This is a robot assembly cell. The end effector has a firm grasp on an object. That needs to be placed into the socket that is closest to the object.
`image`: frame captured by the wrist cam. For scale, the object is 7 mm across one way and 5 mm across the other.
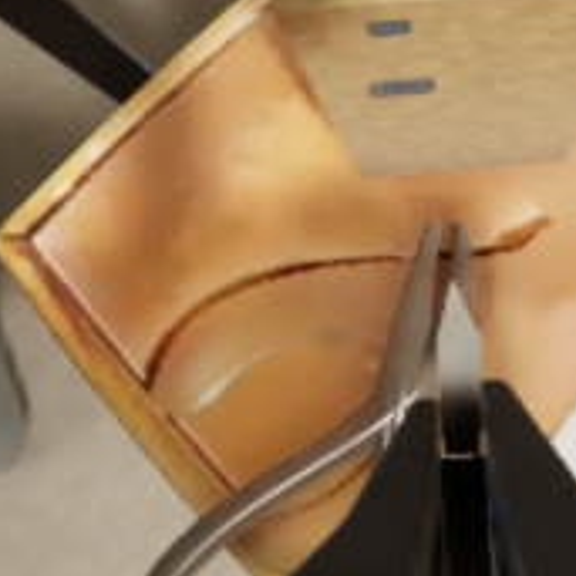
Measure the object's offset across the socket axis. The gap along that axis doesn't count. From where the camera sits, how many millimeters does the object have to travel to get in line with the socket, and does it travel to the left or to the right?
4.9 mm, to the left
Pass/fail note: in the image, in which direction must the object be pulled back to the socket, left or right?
Left
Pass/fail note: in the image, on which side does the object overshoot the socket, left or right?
Right
